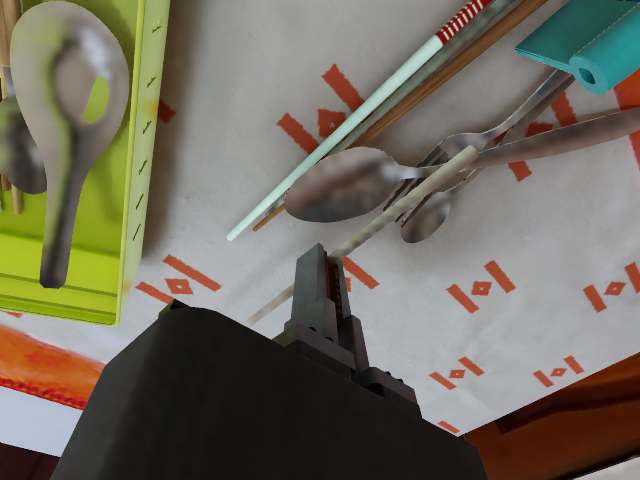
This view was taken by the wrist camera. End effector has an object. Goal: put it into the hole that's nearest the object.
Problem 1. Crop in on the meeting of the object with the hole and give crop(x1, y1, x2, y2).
crop(360, 10, 620, 270)
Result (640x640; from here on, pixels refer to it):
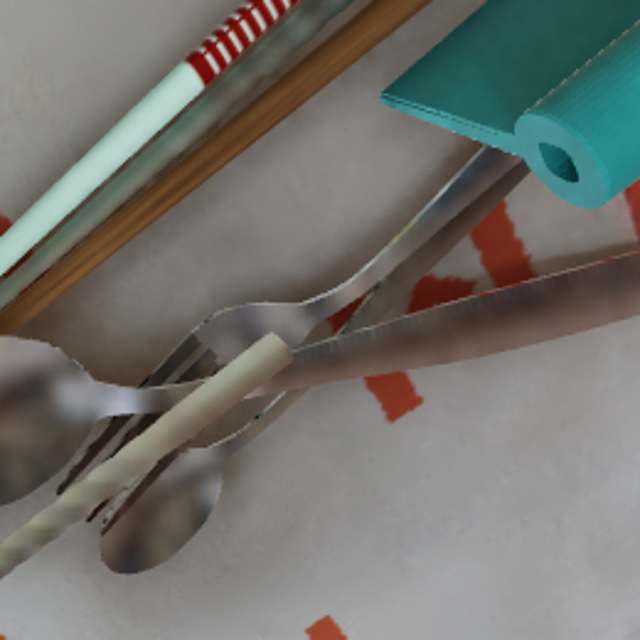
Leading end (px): (284, 344)
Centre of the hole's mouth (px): (558, 162)
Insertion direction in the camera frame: [0.72, -0.59, -0.37]
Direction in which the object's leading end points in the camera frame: [0.72, -0.58, -0.37]
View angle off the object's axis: 85 deg
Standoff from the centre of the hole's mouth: 45.2 mm
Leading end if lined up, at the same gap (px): (295, 364)
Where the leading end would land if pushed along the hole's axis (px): (559, 129)
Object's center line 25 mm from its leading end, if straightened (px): (158, 442)
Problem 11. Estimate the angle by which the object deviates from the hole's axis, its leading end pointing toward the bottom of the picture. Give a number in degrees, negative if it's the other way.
1
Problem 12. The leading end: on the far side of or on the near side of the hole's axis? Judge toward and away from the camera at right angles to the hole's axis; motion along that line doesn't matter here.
Near side
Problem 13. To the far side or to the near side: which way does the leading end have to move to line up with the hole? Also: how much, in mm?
Far side, 7.0 mm
